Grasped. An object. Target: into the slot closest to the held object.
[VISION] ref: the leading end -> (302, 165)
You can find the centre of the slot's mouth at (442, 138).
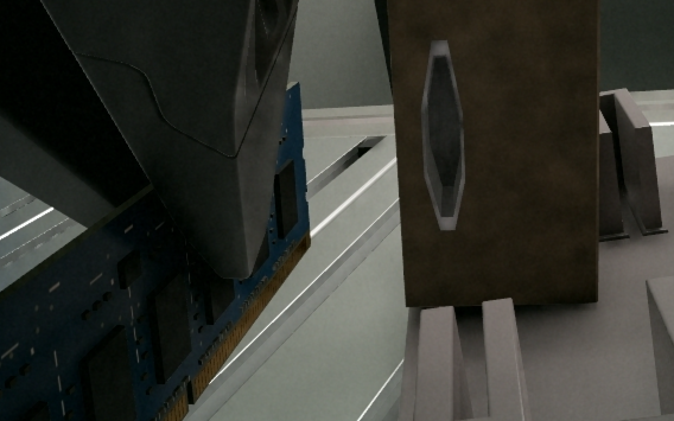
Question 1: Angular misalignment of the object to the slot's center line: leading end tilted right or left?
Right

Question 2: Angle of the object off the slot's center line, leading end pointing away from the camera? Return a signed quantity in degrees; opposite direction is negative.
0

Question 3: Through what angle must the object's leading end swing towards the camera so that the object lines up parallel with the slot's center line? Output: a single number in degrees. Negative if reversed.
0

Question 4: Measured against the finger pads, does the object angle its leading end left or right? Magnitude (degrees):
0°

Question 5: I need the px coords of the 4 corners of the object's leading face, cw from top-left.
(292, 81), (299, 81), (311, 245), (304, 245)

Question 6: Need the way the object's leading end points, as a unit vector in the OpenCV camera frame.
[0.19, -0.26, 0.95]

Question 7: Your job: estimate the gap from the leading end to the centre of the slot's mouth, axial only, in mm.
22.6

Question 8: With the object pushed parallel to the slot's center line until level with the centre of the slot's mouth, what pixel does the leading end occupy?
(319, 126)
